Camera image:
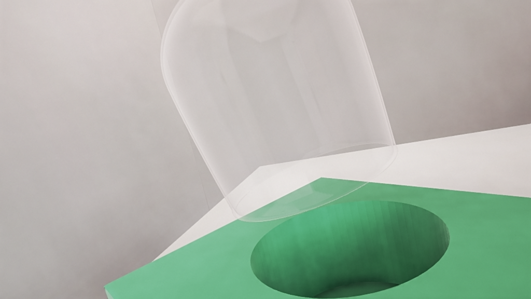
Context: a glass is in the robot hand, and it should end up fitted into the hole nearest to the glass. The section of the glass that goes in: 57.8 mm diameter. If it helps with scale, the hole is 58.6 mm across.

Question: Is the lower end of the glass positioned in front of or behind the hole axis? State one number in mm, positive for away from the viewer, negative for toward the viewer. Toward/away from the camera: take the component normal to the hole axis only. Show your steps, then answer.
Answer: Lower end at (312, 178), hole at (343, 238)
Gap along the axis ≈ 18.5 mm
Pushed straight in, it lands at (324, 232)
Its miss has a component of 9.8 px away from the viewer
Scale that way ≈ 1.42 px/mm
Offset = 9.8 / 1.42 = 6.9 mm
=> +6.9

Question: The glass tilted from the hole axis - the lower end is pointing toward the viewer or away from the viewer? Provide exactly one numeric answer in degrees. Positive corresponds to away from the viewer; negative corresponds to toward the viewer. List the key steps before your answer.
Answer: If it were straight, the glass would be seen about 73° from end-on
It's seen about 75° from end-on
Its back end leans 75 - 73 = 2° away from the viewer, so its lower end points toward the viewer
=> -2

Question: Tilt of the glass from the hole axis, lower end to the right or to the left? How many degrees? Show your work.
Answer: Lower end at (312, 178)
50 mm back along its center line: (249, 26)
If it were straight, that would be at (275, 16)
The difference has a component of 27.9 px to the left
At about 3.41 px/mm, that's 27.9 / 3.41 = 8.2 mm
Its back end leans asin(8.2 / 50) = 9° that way, so its lower end points to the right
=> Right, 9°
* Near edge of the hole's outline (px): (359, 295)
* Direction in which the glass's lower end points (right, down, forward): [0.39, 0.91, 0.14]
